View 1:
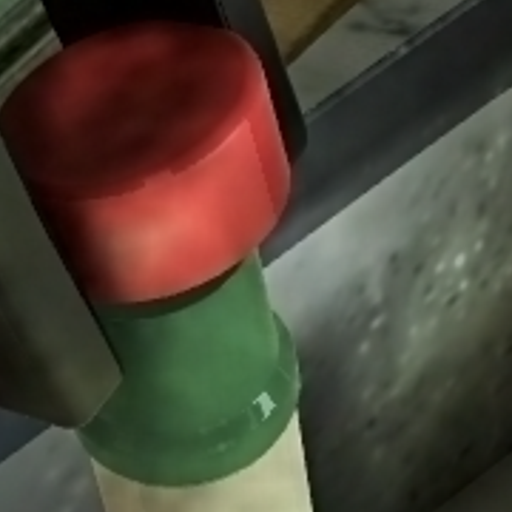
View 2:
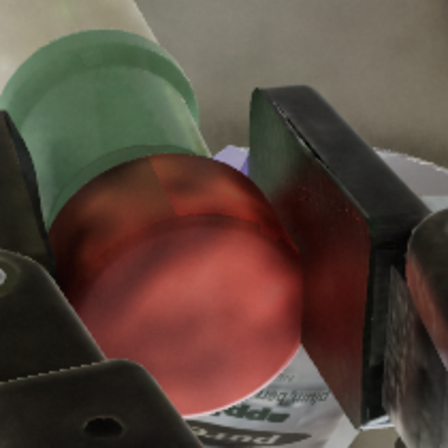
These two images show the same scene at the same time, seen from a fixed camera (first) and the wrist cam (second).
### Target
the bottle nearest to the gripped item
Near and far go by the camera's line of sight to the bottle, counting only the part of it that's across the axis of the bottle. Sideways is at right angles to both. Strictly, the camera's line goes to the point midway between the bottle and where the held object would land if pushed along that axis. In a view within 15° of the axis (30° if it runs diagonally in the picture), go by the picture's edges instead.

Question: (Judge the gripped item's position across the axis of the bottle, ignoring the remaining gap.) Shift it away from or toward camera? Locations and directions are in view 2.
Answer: Toward
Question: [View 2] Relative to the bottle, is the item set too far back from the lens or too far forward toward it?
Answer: Too far back from the lens, 2 mm.
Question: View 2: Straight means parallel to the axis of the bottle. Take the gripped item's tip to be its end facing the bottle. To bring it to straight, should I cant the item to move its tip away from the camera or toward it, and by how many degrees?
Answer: Tip toward the camera, 5°
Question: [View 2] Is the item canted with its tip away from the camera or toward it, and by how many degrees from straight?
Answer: Tip away from the camera, 5°
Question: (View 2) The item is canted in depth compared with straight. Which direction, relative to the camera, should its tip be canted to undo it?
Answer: Toward the camera
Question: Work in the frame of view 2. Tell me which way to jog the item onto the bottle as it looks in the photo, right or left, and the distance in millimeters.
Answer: Left, 1 millimeter
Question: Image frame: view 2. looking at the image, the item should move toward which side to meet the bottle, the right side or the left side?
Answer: the left side
